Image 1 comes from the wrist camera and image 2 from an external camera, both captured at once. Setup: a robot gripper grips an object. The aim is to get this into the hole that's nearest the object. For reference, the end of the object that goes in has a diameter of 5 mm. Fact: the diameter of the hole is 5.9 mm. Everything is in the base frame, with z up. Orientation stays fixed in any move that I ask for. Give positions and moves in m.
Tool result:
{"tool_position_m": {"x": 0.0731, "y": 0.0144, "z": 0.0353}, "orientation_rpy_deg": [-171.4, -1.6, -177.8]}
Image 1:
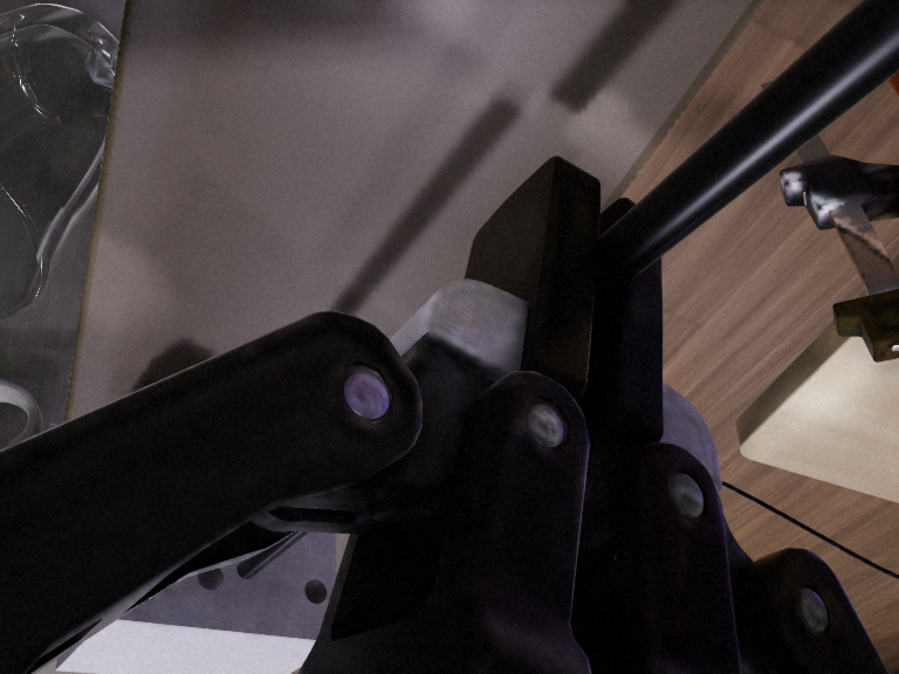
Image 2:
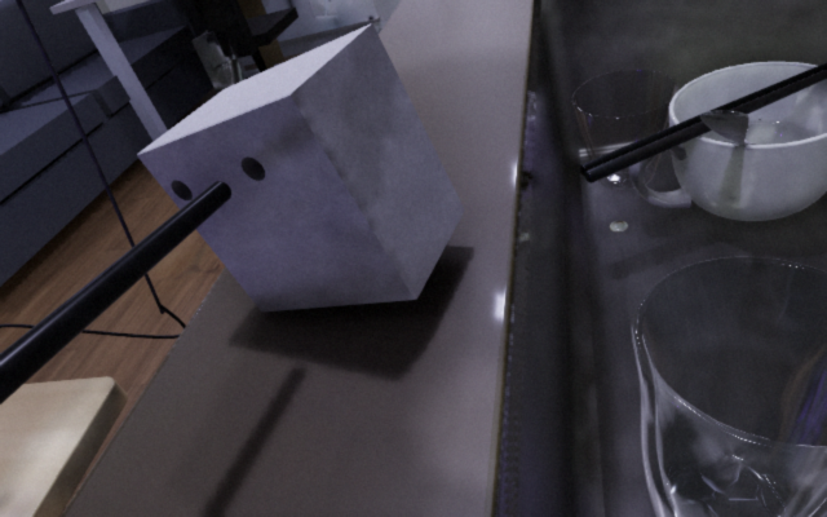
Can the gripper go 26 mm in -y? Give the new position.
{"x": 0.0731, "y": -0.0116, "z": 0.0353}
